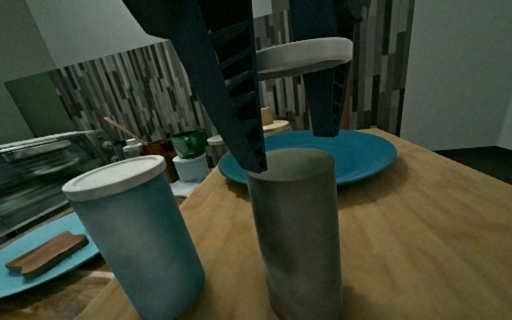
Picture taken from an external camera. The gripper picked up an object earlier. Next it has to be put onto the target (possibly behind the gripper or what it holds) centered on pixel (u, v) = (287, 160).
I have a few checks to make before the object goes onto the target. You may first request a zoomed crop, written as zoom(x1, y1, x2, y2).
zoom(190, 0, 400, 210)
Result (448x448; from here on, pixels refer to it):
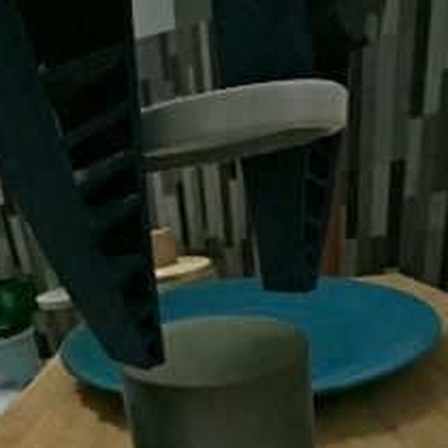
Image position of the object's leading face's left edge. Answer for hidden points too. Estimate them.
(92, 176)
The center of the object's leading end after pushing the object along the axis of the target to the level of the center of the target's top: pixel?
(225, 343)
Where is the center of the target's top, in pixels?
(208, 343)
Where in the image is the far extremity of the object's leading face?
(208, 164)
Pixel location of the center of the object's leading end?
(209, 155)
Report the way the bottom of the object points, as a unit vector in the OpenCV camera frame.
[0.15, 0.94, 0.32]
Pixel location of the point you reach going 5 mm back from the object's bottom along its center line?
(206, 123)
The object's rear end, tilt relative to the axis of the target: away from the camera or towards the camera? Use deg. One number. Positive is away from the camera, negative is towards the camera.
1
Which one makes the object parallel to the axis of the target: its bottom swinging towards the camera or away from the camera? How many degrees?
Away, 1 deg
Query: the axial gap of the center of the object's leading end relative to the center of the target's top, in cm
3.50 cm
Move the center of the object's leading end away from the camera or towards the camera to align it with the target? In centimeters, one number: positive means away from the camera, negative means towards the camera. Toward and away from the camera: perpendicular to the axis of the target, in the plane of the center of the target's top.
0.09
